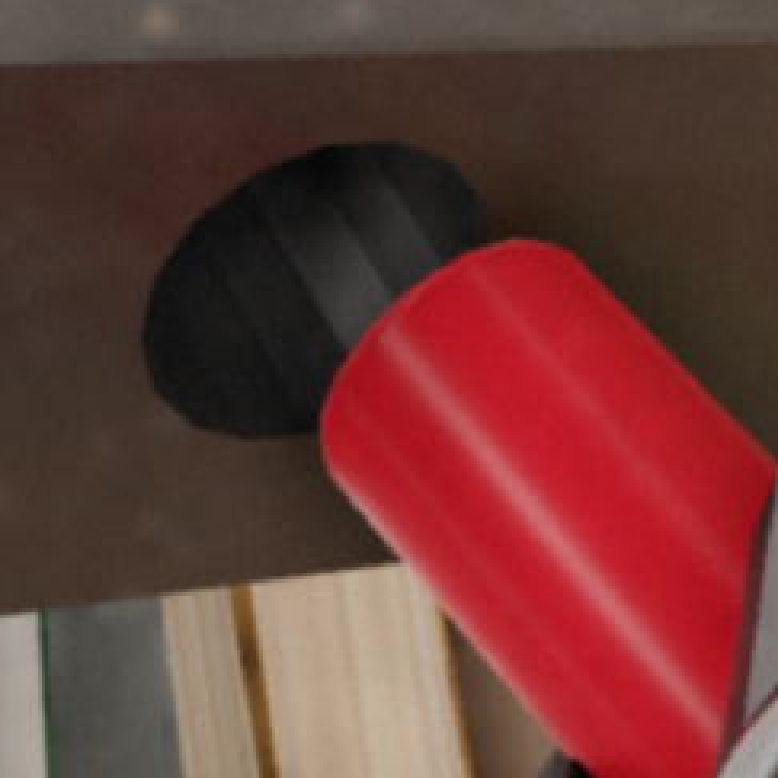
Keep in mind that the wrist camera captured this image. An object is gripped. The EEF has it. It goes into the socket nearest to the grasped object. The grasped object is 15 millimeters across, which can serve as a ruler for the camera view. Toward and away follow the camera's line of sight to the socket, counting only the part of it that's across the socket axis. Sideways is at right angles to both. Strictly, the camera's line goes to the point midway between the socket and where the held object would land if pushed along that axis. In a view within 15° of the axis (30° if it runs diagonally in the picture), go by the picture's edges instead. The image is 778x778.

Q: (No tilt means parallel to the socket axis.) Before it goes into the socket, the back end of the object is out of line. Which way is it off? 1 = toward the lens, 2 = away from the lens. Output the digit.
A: 2

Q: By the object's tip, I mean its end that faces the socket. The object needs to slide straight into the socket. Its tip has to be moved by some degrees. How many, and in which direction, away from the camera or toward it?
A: 13 degrees, away from the camera.

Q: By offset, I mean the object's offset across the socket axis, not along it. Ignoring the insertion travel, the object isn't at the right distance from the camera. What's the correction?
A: Bring it closer to the camera.

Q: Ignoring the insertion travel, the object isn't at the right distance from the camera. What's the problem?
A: It's too far from the camera.

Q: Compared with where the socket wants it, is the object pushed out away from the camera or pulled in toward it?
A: Pushed out

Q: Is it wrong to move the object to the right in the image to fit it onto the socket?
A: Yes

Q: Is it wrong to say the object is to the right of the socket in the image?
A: No

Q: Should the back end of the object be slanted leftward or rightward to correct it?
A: It should be slanted leftward.

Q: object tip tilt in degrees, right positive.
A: -9

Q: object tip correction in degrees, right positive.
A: 9
